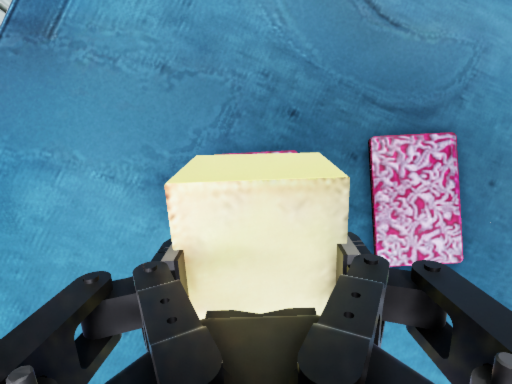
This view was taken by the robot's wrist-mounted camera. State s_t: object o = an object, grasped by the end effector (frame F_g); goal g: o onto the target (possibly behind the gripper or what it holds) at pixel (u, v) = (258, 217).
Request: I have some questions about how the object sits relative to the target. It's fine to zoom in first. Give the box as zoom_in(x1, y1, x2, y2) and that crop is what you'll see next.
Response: zoom_in(140, 114, 410, 384)
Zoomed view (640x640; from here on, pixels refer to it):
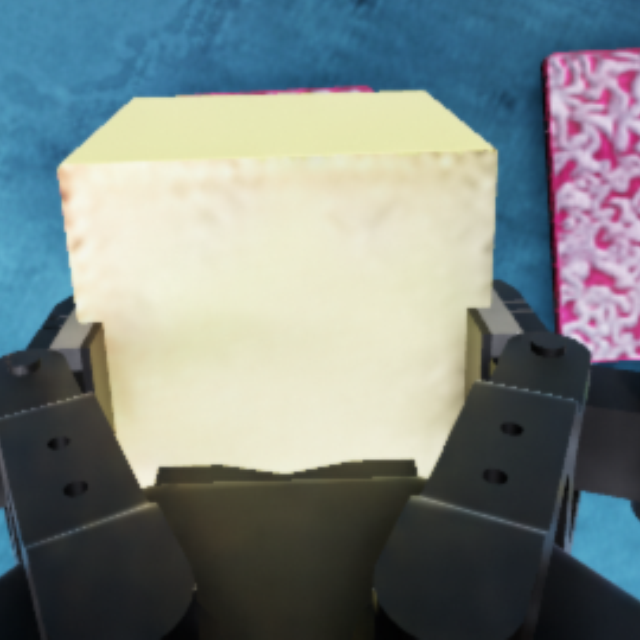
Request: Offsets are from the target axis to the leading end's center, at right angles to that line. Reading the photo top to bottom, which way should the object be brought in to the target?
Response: Toward the bottom
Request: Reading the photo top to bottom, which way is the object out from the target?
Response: Toward the top
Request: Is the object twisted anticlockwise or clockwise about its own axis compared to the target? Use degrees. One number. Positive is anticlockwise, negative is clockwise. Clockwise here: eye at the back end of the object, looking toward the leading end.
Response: 0
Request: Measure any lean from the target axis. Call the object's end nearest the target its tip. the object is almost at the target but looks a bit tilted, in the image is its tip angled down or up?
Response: its tip is angled up.
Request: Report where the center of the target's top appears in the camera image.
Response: (280, 246)
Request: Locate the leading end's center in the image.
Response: (285, 236)
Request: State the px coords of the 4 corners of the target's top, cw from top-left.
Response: (169, 95), (377, 85), (392, 397), (184, 407)
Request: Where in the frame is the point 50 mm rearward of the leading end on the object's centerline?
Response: (288, 324)
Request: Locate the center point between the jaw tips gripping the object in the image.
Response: (285, 309)
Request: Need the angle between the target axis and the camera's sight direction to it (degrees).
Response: 4 degrees
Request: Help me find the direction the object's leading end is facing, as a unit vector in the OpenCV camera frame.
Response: [0.00, -0.28, 0.96]
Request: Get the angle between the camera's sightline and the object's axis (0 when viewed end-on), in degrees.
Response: 20 degrees
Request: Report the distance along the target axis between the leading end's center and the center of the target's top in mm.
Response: Unclear when looking along the axis: roughly 4 to 26 mm. A side view would settle it.
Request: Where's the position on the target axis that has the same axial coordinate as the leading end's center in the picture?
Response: (281, 251)
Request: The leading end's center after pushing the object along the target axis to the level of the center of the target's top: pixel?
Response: (283, 232)
